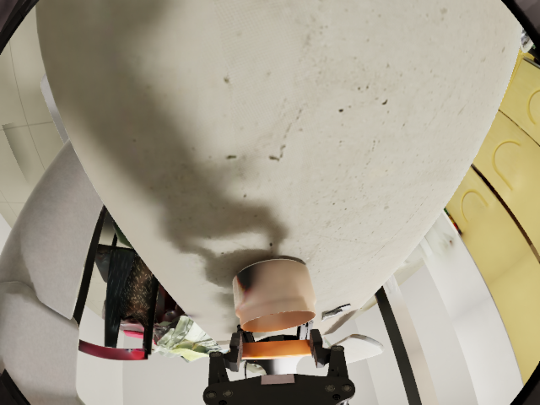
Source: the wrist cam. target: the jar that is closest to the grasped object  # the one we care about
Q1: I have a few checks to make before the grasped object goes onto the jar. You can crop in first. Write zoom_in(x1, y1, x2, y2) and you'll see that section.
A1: zoom_in(170, 205, 370, 405)
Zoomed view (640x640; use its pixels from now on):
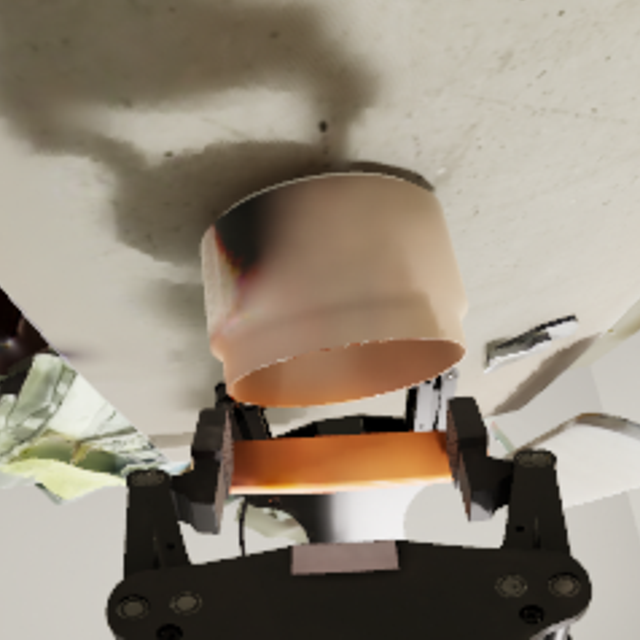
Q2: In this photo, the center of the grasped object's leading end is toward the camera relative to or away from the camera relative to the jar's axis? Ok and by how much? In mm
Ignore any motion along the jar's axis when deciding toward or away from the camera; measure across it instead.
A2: Can't tell exactly from this view: probably between 30 mm toward and 13 mm toward. A closer look or another angle would help.
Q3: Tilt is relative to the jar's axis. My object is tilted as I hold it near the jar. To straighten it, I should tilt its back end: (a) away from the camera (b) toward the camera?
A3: b
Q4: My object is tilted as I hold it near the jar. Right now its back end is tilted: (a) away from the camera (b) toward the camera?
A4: a
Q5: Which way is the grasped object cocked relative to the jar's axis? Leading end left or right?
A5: right
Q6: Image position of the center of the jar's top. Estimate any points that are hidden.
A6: (348, 377)
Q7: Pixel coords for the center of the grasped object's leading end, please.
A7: (339, 446)
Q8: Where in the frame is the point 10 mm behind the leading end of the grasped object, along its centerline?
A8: (341, 477)
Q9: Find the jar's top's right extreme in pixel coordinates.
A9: (468, 353)
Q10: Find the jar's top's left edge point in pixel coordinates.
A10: (227, 395)
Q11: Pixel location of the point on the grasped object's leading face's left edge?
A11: (194, 450)
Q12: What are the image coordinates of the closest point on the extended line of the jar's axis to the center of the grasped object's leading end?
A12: (362, 451)
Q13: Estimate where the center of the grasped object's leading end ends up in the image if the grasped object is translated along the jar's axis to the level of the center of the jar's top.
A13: (325, 368)
